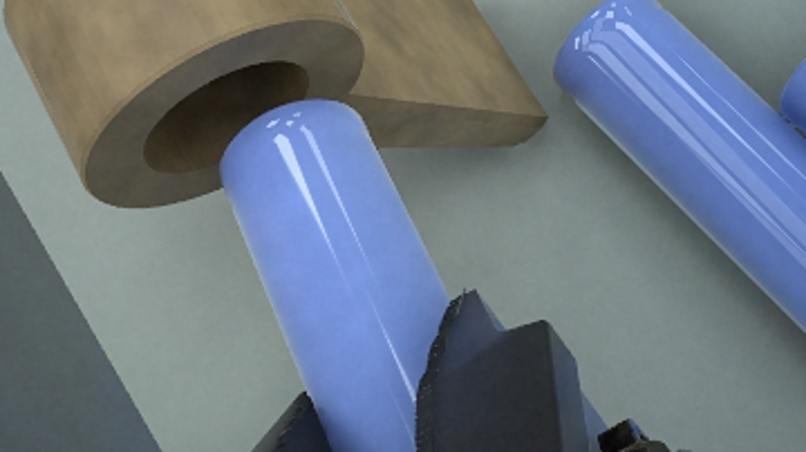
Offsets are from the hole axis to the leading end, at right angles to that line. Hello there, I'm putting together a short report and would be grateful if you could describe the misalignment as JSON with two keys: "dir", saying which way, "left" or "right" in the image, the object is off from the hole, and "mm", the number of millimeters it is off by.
{"dir": "right", "mm": 4.8}
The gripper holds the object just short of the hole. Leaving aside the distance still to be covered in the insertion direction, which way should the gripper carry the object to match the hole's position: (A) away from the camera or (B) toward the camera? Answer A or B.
B
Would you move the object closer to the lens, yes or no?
Yes
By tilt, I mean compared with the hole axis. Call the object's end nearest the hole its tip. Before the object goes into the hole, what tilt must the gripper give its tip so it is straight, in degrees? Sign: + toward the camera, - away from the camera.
+14°
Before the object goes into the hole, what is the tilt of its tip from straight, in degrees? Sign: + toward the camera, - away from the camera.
-14°
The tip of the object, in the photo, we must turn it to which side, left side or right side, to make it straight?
left
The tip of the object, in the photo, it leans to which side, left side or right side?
right
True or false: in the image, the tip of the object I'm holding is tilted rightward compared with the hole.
True
